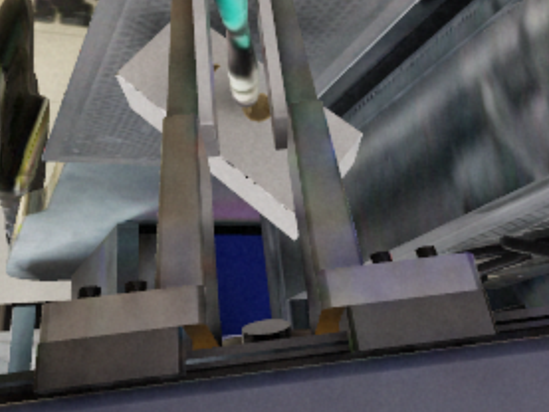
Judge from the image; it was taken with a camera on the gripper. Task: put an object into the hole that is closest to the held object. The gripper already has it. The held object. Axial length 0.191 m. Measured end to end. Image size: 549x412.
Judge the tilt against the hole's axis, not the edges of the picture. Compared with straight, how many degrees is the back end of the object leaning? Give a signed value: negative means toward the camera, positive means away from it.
-8°
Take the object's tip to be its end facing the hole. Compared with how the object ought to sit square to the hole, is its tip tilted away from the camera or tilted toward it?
Away from the camera
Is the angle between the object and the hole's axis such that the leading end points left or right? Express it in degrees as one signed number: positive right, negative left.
-1
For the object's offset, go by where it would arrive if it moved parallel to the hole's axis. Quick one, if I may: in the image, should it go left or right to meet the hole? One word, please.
right
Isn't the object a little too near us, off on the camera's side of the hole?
No
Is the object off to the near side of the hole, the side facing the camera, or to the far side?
far
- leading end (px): [245, 95]
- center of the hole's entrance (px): [258, 107]
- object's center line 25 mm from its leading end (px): [244, 73]
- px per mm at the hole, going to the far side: 2.2
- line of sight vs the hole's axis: 25°
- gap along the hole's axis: 8 mm
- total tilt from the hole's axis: 8°
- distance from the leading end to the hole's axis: 5 mm
